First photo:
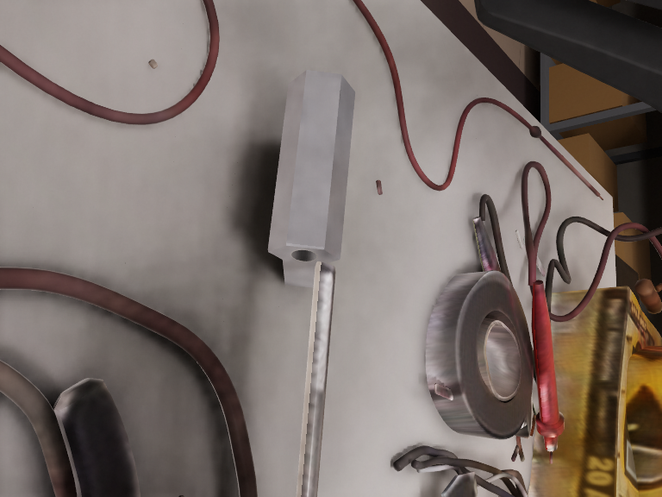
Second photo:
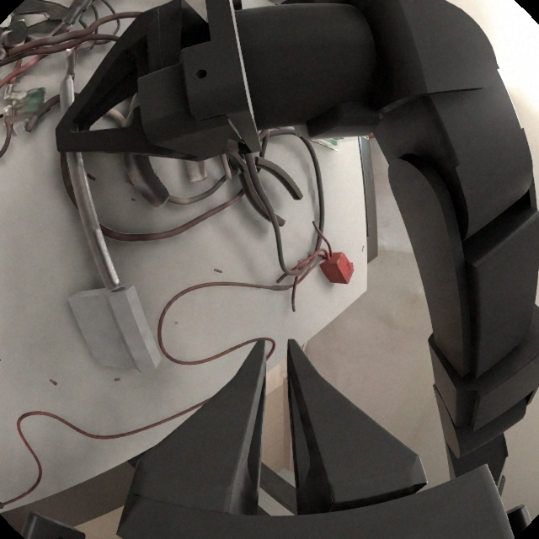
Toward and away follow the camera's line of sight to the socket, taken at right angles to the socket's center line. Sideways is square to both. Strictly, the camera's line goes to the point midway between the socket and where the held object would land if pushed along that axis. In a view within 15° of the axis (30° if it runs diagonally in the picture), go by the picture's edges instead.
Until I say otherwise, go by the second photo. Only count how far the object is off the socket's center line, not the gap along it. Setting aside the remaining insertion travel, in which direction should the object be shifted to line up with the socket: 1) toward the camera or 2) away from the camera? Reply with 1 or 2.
2
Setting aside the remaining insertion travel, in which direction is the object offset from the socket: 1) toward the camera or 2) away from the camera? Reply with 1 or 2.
1
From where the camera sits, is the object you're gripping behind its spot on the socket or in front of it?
In front
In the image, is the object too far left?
Yes
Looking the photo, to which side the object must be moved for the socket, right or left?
Right
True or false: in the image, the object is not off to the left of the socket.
False
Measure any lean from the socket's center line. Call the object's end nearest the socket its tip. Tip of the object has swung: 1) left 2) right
2
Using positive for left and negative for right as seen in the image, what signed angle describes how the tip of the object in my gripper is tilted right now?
-4°
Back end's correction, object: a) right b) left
a
